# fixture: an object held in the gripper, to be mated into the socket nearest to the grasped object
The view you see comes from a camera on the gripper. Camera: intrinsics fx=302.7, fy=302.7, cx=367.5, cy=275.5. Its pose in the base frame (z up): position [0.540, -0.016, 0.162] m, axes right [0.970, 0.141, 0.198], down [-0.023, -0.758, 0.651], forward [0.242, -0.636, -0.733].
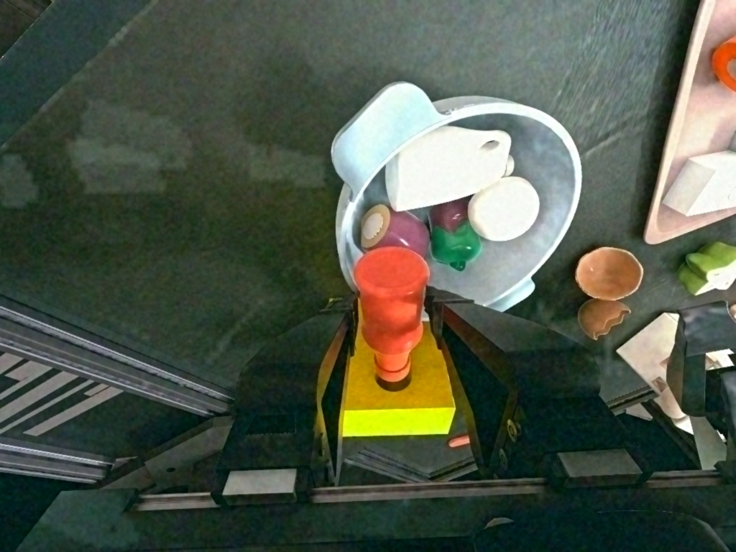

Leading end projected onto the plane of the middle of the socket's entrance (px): (392, 376)

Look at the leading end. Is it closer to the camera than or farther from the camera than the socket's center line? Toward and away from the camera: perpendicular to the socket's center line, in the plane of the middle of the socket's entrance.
Closer

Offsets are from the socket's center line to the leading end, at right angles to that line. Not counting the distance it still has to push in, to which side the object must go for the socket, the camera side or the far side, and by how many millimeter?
To the far side, 2 mm.

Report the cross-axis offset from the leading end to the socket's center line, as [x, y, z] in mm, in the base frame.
[1.0, 0.2, -1.7]
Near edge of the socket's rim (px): (393, 391)

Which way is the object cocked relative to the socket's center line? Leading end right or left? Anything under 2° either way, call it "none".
none

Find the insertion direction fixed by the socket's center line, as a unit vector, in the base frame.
[0.20, -0.98, 0.00]
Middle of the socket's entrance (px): (393, 373)

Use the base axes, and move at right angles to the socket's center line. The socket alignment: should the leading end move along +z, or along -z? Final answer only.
-z

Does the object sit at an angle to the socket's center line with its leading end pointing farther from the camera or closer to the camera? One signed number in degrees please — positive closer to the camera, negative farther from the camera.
1
